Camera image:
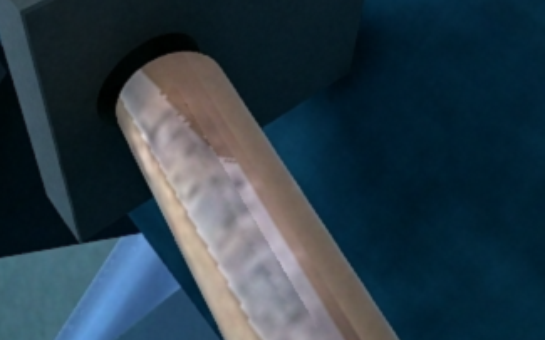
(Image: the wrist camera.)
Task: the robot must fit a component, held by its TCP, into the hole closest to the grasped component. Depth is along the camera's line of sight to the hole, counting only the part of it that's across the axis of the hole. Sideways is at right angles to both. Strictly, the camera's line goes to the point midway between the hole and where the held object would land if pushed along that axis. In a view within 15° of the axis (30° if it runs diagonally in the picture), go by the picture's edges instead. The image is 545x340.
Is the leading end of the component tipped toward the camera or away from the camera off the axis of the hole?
Away
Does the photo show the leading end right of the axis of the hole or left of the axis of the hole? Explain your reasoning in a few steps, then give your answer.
Leading end at (166, 90), hole at (149, 81)
Gap along the axis ≈ 3.5 mm
Pushed straight in, it lands at (157, 80)
Its miss has a component of 7.0 px right
Scale that way ≈ 4.52 px/mm
Offset = 7.0 / 4.52 = 1.5 mm
Answer: Right
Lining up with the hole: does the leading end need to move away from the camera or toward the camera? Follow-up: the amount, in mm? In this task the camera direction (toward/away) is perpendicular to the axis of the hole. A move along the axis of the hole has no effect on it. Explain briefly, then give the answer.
Leading end at (166, 90), hole at (149, 81)
Gap along the axis ≈ 3.5 mm
Pushed straight in, it lands at (157, 80)
Its miss has a component of 4.3 px away from the camera
Scale that way ≈ 2.41 px/mm
Offset = 4.3 / 2.41 = 1.8 mm
Answer: Toward, 1.8 mm
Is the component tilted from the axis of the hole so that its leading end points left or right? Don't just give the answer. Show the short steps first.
Leading end at (166, 90)
50 mm back along its center line: (272, 275)
If it were straight, that would be at (316, 259)
The difference has a component of 42.4 px left
At about 5.47 px/mm, that's 42.4 / 5.47 = 7.8 mm
Its rear end leans asin(7.8 / 50) = 9° that way, so its leading end points right
Answer: Right
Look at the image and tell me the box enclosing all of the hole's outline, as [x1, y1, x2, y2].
[96, 32, 199, 127]
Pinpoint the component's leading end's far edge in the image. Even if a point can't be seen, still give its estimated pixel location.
(187, 116)
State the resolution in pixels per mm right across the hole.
4.5
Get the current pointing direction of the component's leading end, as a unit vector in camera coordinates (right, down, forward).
[-0.43, -0.61, 0.67]
